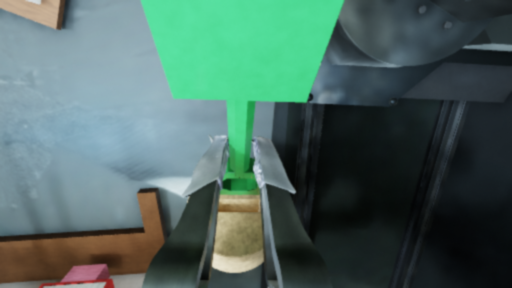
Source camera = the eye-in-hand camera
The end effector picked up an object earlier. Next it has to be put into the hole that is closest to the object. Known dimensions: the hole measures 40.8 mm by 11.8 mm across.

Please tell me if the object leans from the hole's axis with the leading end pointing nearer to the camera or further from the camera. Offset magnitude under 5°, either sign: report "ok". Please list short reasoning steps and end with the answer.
Leading end at (239, 188)
50 mm back along its center line: (239, 159)
If it were straight, that would be at (239, 147)
The difference has a component of 11.5 px nearer to the camera
At about 1.22 px/mm, that's 11.5 / 1.22 = 9.4 mm
Its back end leans asin(9.4 / 50) = 11° that way, so its leading end points further from the camera
So: further

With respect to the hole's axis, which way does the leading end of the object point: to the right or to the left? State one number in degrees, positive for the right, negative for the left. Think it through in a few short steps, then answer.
Leading end at (239, 188)
50 mm back along its center line: (239, 159)
If it were straight, that would be at (239, 147)
The difference has a component of 0.2 px to the right
At about 1.58 px/mm, that's 0.2 / 1.58 = 0.1 mm
Its back end leans asin(0.1 / 50) = 0° that way
So: 0

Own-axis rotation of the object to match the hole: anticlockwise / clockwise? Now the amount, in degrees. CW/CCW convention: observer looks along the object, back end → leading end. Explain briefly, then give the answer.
Across its leading end, its midline runs from (217, 188) to (260, 188)
Matched to the hole, that would run from (217, 188) to (260, 188)
So it's rolled about 0°
So: 0°

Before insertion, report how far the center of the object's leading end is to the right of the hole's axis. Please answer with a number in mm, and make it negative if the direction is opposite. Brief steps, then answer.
Leading end at (239, 188), hole at (235, 205)
Gap along the axis ≈ 19.1 mm
Pushed straight in, it lands at (239, 200)
Its miss has a component of 3.1 px to the right
Scale that way ≈ 1.18 px/mm
Offset = 3.1 / 1.18 = 2.6 mm
So: 2.6

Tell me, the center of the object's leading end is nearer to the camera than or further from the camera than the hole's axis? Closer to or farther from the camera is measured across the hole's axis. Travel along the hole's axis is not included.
further

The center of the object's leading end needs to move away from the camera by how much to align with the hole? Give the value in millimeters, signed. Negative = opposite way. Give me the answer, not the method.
-5.1

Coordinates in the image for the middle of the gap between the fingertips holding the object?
(240, 134)

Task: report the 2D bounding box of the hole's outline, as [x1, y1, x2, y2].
[210, 199, 260, 212]
